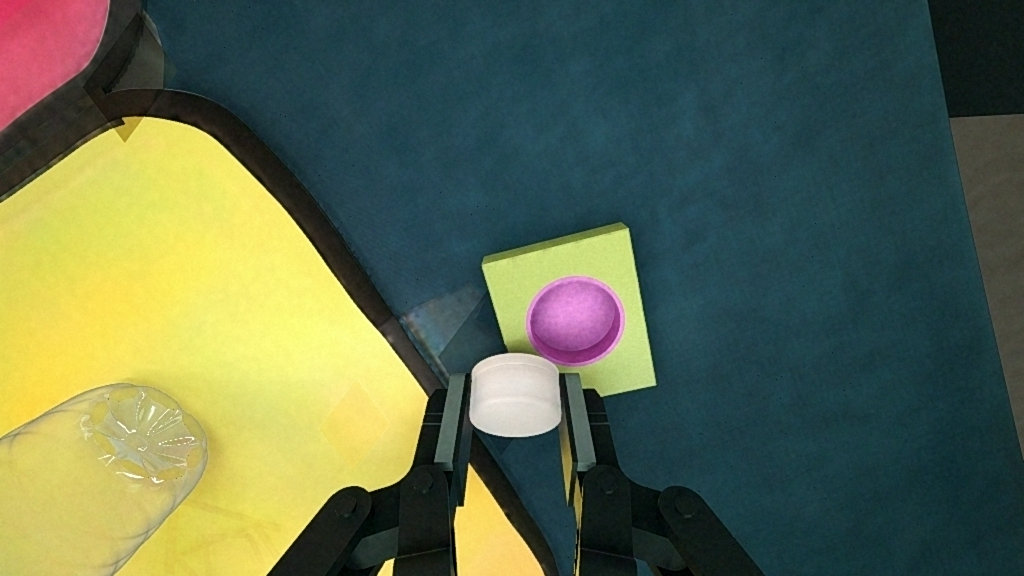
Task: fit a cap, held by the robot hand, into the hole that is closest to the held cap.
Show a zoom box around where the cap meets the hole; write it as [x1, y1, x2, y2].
[350, 160, 680, 490]
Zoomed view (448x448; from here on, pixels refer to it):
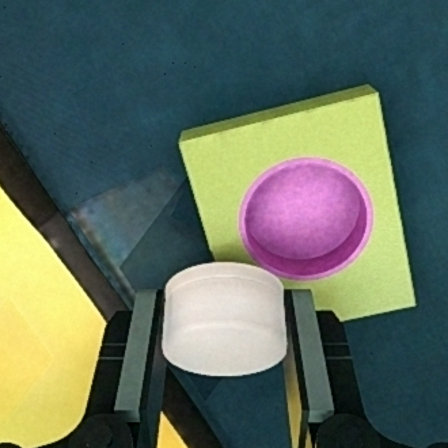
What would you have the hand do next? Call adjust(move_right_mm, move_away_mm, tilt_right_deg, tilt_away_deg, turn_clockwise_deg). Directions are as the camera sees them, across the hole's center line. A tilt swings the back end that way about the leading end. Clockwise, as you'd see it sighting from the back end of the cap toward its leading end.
adjust(24.5, -11.9, 3, -31, 0)
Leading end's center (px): x=224, y=293
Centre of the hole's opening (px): x=305, y=221
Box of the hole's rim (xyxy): [244, 163, 367, 275]
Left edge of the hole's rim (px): x=245, y=228
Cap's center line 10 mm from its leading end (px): x=224, y=327
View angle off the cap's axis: 62 deg
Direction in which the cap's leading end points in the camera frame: [0.00, -0.77, 0.64]
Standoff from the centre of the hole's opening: 14.0 mm
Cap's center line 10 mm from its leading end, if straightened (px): x=224, y=313
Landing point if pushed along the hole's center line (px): x=225, y=268
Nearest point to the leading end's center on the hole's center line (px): x=312, y=243
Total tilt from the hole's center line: 31 deg
